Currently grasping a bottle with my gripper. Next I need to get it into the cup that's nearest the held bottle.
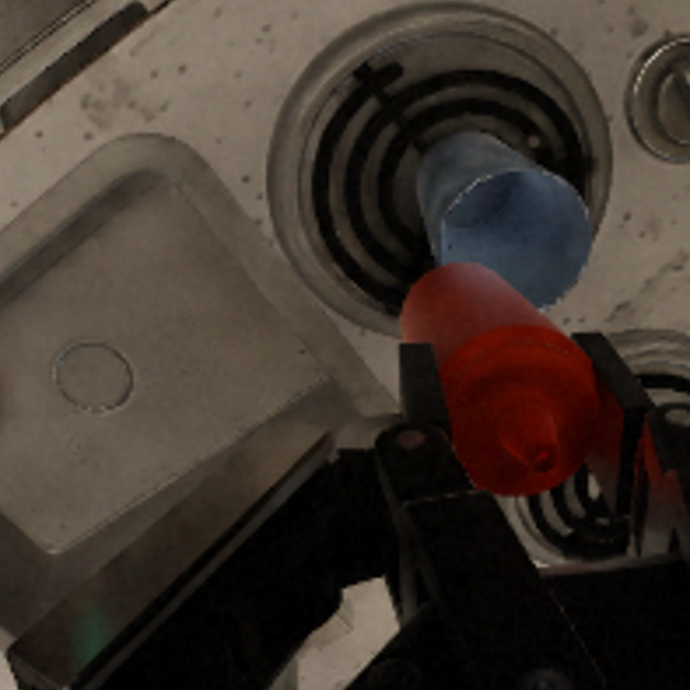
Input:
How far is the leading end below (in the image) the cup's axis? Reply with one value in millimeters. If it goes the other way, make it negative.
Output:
+15.6

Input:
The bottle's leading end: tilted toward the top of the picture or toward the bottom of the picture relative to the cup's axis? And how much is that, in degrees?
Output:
Down, 13°

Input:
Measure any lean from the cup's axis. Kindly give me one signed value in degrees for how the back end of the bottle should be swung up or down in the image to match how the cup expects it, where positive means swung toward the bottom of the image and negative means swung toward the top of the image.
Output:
+13°
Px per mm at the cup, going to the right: 3.2

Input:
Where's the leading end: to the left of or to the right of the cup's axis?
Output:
Left
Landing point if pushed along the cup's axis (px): (448, 299)
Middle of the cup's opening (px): (516, 246)
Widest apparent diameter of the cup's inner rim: 155 px
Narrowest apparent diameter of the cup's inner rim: 139 px
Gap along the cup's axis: 14.2 mm

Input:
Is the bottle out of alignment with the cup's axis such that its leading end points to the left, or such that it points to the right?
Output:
Right

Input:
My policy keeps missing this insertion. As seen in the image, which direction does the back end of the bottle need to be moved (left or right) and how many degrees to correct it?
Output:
Right, 6 degrees
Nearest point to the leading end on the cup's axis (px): (531, 264)
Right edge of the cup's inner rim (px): (588, 243)
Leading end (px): (459, 319)
